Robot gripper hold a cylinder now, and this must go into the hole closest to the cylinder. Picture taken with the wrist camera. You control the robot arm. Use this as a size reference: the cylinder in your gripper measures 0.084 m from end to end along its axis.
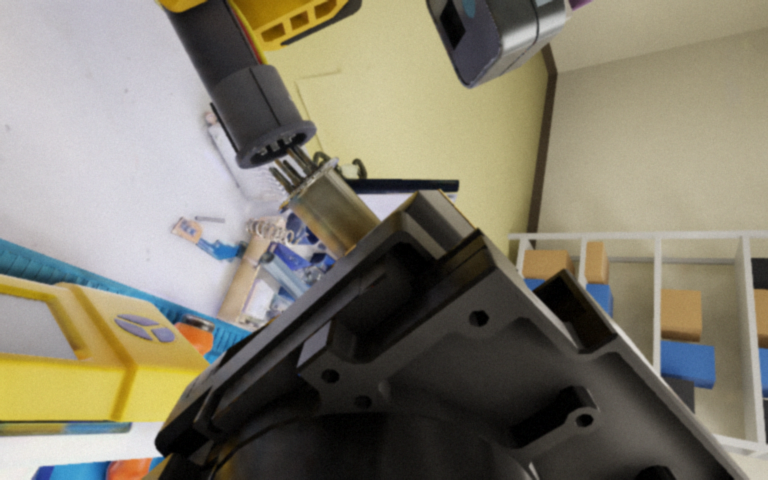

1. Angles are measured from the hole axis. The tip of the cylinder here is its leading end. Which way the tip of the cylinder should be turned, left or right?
It should be turned to the right.

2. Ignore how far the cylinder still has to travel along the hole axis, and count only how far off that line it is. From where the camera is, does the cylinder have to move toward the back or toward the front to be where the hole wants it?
front

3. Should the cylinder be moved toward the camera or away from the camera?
toward the camera
